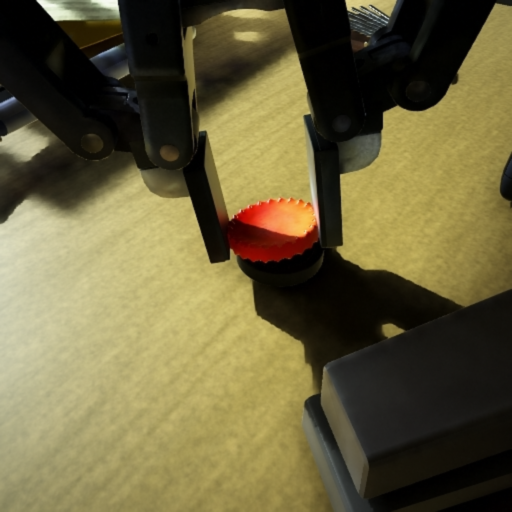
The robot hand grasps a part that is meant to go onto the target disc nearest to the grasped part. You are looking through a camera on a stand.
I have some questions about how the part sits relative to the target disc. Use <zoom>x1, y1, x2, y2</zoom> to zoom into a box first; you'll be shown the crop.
<zoom>180, 190, 380, 390</zoom>
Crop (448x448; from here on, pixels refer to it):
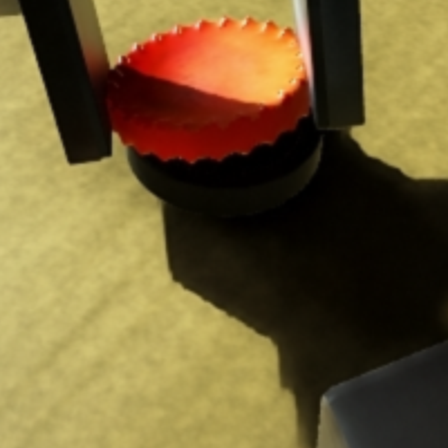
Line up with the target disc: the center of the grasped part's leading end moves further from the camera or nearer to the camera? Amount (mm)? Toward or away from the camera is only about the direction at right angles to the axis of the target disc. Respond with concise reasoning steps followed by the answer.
Bottom at (212, 103), target disc at (223, 114)
Gap along the axis ≈ 6.2 mm
Pushed straight on, it lands at (212, 132)
Its miss has a component of 17.5 px nearer to the camera
Scale that way ≈ 4.37 px/mm
Offset = 17.5 / 4.37 = 4.0 mm
So: Further, 4.0 mm
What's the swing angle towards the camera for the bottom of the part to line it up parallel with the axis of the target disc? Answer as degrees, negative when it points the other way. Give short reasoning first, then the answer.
If it were straight, the part would be seen about 47° from end-on
It's seen about 58° from end-on
Its tail end leans 58 - 47 = 11° further from the camera, so its bottom points nearer to the camera
So: -11
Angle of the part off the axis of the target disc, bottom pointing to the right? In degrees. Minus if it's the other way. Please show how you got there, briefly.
Bottom at (212, 103)
10 mm back along its center line: (202, 46)
If it were straight, that would be at (213, 53)
The difference has a component of 11.3 px to the left
At about 6.8 px/mm, that's 11.3 / 6.8 = 1.7 mm
Its tail end leans asin(1.7 / 10) = 10° that way, so its bottom points to the right
So: 10
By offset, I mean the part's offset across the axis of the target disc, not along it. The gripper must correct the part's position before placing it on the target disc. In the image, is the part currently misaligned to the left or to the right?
To the left
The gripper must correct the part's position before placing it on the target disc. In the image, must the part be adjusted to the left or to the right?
To the right
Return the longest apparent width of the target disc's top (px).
200 px
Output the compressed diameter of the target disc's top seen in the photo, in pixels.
137 px
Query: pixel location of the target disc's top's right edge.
(324, 116)
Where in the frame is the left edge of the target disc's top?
(122, 112)
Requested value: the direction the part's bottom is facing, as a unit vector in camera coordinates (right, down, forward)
[0.17, 0.81, 0.56]
